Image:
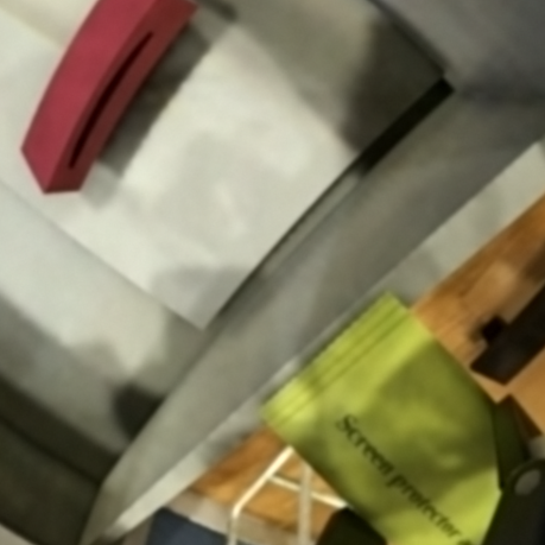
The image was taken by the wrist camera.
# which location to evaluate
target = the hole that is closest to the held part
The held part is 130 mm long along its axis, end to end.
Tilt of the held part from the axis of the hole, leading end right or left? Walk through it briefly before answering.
Leading end at (313, 358)
50 mm back along its center line: (429, 478)
If it were straight, that would be at (422, 480)
The difference has a component of 6.4 px right
At about 3.31 px/mm, that's 6.4 / 3.31 = 1.9 mm
Its tail end leans asin(1.9 / 50) = 2° that way, so its leading end points left
So: left
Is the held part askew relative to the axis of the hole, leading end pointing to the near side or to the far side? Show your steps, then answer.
If it were straight, the held part would be seen about 93° from end-on
It's seen about 91° from end-on
Its tail end leans 93 - 91 = 2° to the near side, so its leading end points to the far side
So: far side
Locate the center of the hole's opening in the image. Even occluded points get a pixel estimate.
(102, 102)
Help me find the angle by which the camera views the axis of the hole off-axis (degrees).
43
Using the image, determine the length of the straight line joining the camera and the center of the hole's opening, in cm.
15.4 cm
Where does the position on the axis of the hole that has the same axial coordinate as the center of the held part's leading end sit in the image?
(313, 358)
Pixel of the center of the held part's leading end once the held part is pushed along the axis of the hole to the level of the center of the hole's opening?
(102, 102)
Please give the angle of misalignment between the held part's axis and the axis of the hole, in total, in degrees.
3
